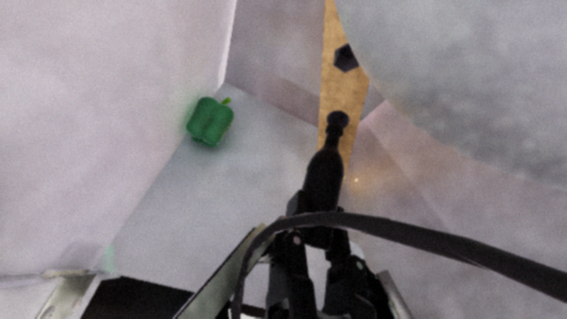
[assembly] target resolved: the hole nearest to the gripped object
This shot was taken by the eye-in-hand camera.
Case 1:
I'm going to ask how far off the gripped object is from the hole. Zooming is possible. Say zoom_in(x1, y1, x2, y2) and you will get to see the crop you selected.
zoom_in(280, 90, 400, 210)
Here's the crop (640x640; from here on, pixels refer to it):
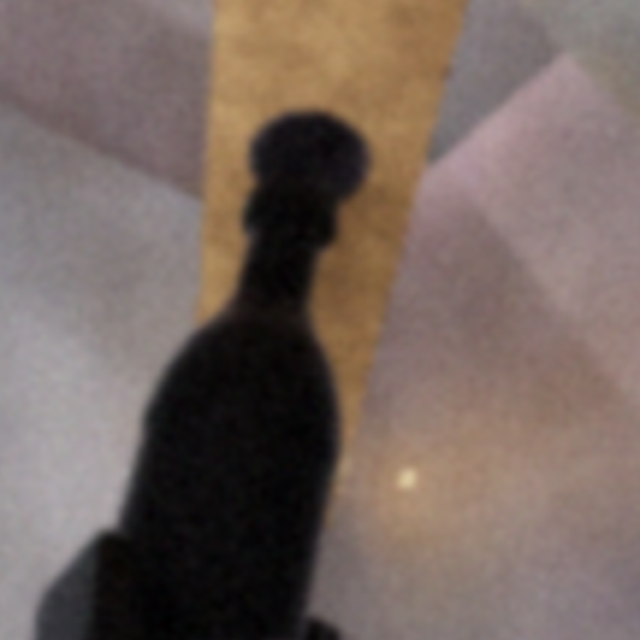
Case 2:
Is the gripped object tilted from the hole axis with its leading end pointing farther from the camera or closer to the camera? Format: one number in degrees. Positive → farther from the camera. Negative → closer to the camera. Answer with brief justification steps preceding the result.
If it were straight, the gripped object would be seen about 40° from end-on
It's seen about 54° from end-on
Its tail end leans 54 - 40 = 14° farther from the camera, so its leading end points closer to the camera
=> -14
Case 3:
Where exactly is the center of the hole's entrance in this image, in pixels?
(307, 161)
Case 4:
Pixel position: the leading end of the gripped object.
(294, 202)
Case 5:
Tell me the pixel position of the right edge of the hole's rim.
(361, 172)
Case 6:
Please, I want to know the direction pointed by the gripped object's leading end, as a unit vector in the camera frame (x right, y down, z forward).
[0.29, -0.88, 0.38]
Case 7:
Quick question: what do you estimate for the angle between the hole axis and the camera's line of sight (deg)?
37
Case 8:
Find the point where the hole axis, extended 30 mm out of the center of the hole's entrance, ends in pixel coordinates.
(277, 267)
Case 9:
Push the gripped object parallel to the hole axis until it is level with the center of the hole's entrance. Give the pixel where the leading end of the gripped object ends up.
(306, 158)
